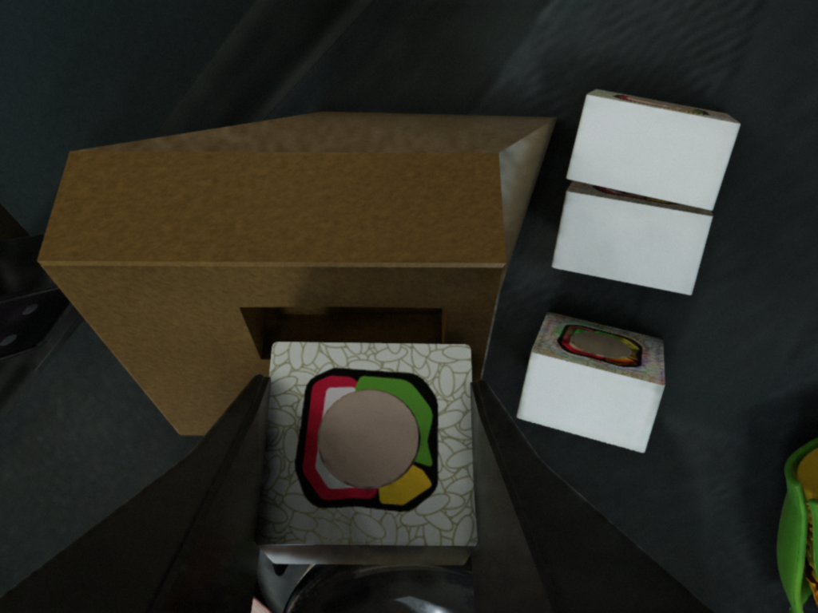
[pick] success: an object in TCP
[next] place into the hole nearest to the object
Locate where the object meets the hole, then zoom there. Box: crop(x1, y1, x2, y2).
crop(120, 103, 630, 613)
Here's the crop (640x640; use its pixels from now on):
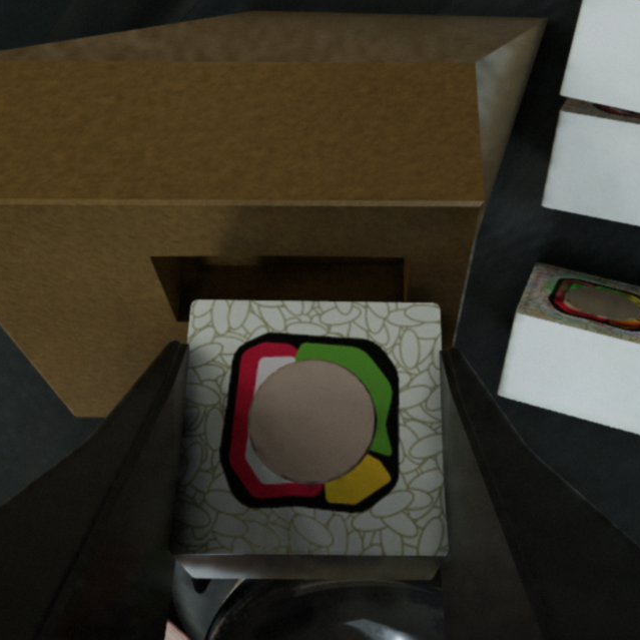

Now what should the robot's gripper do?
Shift the object 0.53 cm left and 0.16 cm closer to the camera. Then slide it straight in.

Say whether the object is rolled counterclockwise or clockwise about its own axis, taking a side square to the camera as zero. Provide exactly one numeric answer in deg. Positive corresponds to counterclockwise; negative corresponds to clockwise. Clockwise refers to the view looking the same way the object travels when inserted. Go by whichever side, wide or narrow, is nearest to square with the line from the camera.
2

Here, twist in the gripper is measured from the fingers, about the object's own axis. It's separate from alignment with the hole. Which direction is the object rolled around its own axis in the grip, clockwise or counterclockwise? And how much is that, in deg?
Counterclockwise, 1 deg
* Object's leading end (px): (317, 328)
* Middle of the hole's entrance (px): (285, 292)
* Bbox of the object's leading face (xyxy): [191, 299, 440, 354]
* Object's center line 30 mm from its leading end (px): (311, 522)
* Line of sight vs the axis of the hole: 63 deg
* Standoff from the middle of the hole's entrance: 0.54 cm
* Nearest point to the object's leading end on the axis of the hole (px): (284, 323)
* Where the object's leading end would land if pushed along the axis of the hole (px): (318, 297)
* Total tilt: 2 deg
